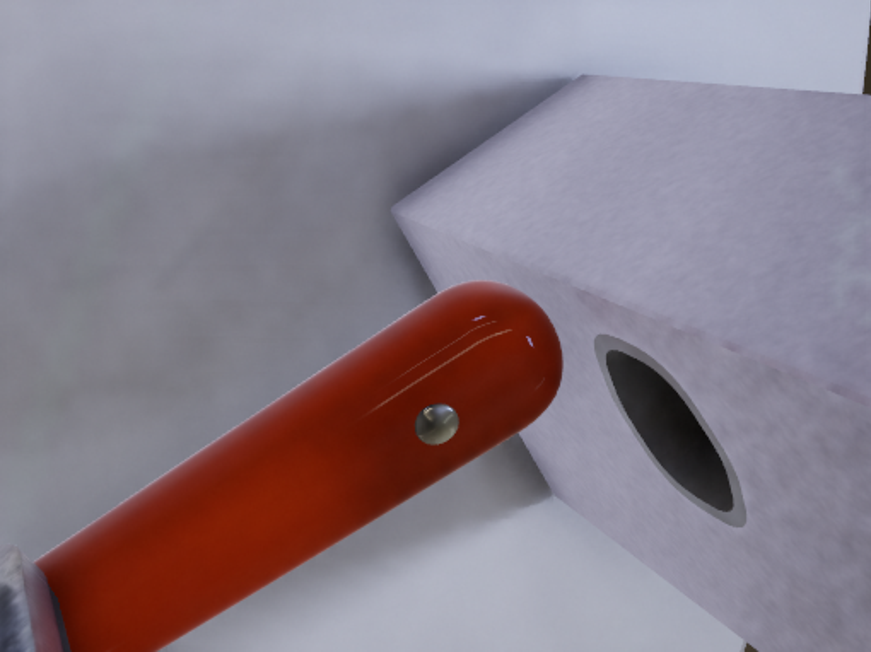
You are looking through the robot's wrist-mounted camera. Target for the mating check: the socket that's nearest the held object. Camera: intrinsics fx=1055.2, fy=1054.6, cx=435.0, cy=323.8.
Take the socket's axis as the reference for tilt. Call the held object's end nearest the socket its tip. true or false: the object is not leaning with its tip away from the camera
true
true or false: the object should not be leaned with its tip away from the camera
false
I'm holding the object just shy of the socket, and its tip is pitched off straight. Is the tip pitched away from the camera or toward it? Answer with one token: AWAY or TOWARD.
TOWARD
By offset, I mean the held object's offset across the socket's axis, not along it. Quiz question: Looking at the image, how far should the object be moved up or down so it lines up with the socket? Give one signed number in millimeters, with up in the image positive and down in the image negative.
-18 mm
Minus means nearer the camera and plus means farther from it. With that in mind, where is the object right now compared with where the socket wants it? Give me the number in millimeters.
-8 mm
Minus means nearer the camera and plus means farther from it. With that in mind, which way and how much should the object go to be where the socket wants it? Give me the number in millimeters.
+8 mm
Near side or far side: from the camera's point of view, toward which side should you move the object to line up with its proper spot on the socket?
Far side
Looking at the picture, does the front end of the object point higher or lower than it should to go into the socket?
lower
